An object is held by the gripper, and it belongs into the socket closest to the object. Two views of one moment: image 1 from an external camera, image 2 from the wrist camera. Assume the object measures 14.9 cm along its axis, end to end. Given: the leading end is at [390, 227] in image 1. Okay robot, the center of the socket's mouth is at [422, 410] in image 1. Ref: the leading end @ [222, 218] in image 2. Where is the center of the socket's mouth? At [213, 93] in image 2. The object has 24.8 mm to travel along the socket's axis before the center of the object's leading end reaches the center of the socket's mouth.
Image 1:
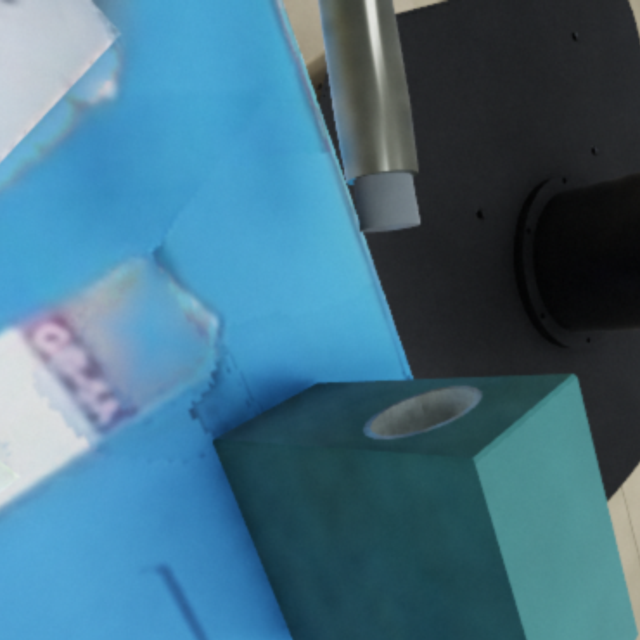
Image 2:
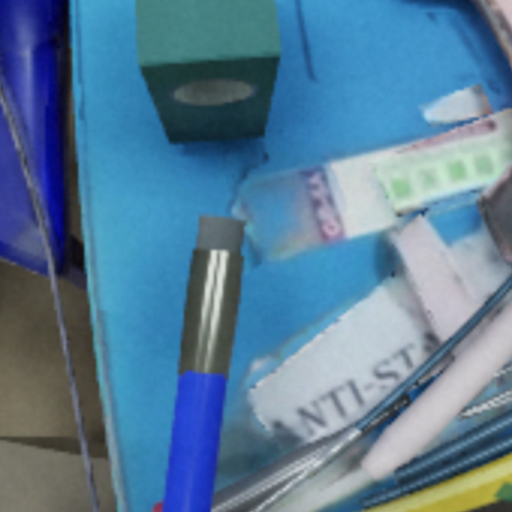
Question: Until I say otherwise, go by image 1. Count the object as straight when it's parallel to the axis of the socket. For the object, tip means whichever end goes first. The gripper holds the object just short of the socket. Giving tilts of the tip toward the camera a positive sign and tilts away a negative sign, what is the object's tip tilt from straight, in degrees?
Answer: +7.8°
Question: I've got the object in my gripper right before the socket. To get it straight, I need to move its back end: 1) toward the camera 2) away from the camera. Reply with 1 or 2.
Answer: 1
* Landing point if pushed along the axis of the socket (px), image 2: [212, 85]
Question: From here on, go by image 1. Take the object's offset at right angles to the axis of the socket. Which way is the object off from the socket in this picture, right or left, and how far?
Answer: Right, 3 mm
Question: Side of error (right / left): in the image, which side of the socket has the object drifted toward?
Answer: Right
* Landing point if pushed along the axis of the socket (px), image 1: [445, 411]
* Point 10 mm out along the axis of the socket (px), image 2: [216, 143]
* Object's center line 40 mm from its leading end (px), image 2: [195, 441]
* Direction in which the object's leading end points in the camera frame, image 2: [0.12, -0.98, 0.18]
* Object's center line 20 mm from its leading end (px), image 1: [364, 58]
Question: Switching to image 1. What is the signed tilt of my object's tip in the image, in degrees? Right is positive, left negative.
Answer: -8.2°
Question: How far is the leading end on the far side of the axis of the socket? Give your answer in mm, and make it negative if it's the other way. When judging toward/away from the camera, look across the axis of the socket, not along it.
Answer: -3
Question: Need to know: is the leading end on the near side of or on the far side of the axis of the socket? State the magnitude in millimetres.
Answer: Near side, 3 mm
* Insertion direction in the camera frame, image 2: [-0.08, -0.98, 0.17]
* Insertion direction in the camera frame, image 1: [0.29, 0.92, 0.25]
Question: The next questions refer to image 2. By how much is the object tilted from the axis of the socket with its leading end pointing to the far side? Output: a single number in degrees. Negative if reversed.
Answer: +0.4
